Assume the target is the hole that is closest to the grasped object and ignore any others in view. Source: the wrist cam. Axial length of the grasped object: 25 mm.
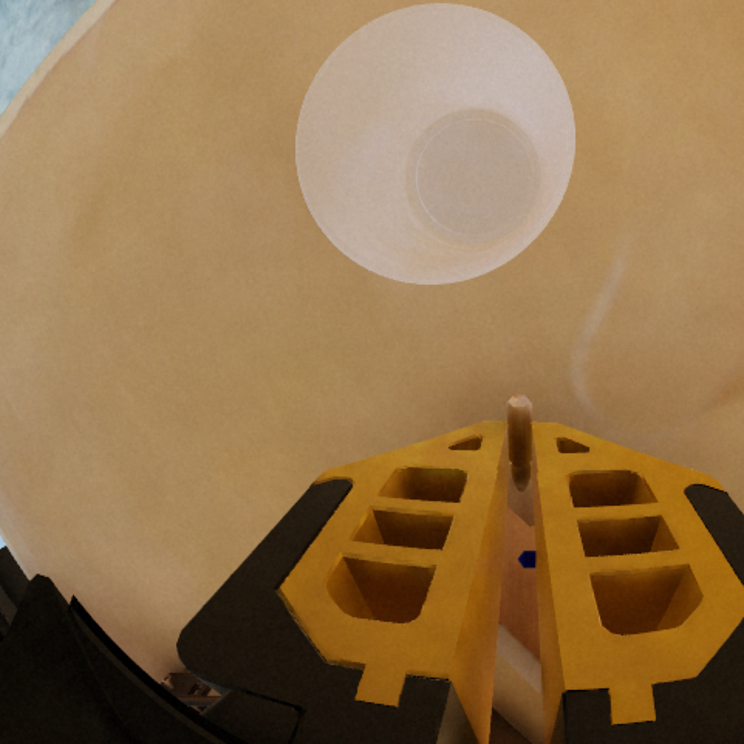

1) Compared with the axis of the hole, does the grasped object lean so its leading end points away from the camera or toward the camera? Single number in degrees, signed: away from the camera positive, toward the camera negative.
1.1
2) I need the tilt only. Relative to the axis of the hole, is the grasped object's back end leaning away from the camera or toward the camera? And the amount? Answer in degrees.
1.1° toward
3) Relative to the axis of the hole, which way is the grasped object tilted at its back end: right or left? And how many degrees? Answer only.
1.3° left
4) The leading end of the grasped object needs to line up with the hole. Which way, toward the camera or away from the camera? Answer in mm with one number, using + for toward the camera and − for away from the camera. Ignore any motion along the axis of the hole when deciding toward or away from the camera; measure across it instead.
3.0
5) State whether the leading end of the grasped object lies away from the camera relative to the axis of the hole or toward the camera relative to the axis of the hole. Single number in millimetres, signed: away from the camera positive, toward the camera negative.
3.0
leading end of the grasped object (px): (521, 488)
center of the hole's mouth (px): (530, 559)
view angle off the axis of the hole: 31.0°
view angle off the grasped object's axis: 37.8°
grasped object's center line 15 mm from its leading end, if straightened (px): (521, 439)
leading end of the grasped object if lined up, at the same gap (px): (531, 500)
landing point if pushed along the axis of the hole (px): (521, 549)
